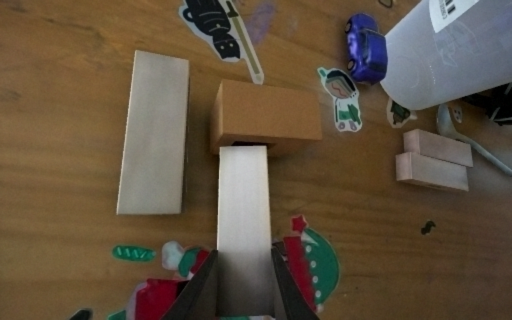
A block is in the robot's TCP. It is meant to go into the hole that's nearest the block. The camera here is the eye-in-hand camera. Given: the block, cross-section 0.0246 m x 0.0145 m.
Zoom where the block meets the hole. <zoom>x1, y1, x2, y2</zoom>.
<zoom>90, 40, 370, 320</zoom>
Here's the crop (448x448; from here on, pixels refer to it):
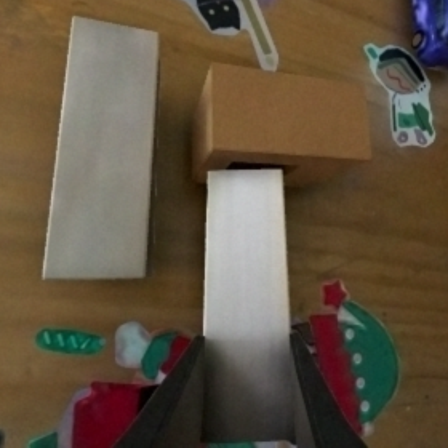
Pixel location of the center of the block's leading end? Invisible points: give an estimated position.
[245, 177]
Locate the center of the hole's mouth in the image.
[261, 169]
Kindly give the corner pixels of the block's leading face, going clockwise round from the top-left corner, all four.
[207, 169], [282, 168], [280, 183], [212, 185]
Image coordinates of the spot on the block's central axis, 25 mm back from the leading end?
[246, 249]
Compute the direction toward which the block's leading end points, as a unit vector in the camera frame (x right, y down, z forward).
[-0.03, -0.94, 0.34]
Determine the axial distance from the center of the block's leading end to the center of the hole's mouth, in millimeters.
5
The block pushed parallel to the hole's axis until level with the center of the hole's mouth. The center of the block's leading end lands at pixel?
[245, 163]
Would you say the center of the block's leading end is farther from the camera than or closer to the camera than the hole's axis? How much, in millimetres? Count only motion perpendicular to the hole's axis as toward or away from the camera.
Unclear from this view: somewhere between 12 mm closer and 1 mm closer. A closer look or another angle would help.
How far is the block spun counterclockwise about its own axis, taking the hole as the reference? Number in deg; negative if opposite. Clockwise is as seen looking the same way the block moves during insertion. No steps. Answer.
17
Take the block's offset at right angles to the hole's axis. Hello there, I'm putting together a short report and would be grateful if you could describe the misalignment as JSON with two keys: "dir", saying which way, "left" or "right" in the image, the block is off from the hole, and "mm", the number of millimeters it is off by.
{"dir": "left", "mm": 6}
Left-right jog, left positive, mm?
-6 mm
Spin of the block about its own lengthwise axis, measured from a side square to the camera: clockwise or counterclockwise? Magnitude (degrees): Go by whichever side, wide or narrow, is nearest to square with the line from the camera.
1 deg counterclockwise
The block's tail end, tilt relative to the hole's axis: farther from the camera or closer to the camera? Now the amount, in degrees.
9 deg closer
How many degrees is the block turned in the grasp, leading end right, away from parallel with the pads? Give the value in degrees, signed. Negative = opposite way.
0
